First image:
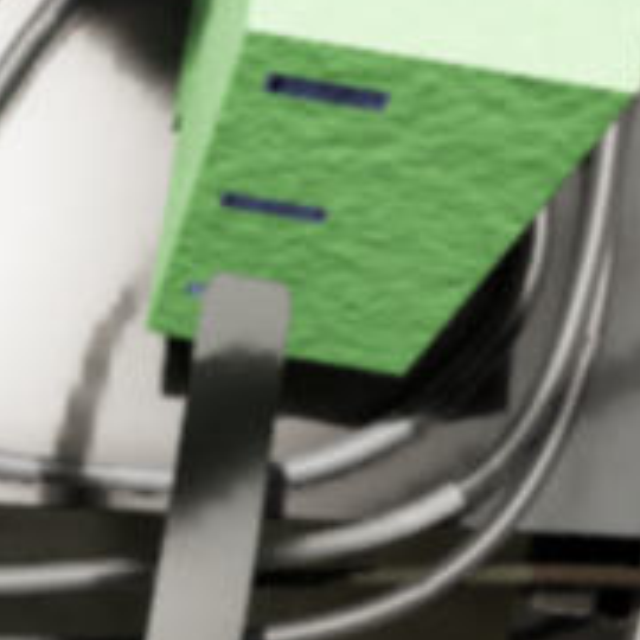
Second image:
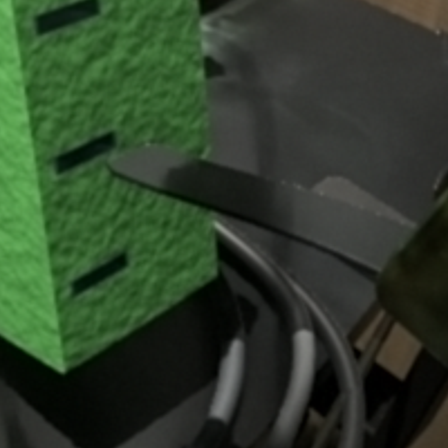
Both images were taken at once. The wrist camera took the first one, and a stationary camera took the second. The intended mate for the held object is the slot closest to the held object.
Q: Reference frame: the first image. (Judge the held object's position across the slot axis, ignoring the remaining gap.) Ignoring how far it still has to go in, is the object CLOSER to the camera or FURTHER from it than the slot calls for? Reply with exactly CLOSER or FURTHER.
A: CLOSER
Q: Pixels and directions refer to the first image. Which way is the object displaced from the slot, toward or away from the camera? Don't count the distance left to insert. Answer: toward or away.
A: toward
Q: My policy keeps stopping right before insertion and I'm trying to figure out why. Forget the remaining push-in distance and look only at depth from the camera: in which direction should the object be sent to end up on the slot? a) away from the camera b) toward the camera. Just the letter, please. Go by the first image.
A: a
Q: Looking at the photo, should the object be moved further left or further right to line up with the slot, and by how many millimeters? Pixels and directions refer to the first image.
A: Further right, 2 mm
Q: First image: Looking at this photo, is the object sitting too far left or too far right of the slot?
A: It's sitting too far left.
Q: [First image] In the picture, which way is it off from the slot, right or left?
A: left
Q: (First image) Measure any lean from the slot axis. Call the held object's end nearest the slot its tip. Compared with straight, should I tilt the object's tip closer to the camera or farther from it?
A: Farther from the camera.
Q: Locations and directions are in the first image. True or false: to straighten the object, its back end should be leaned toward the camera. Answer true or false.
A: true
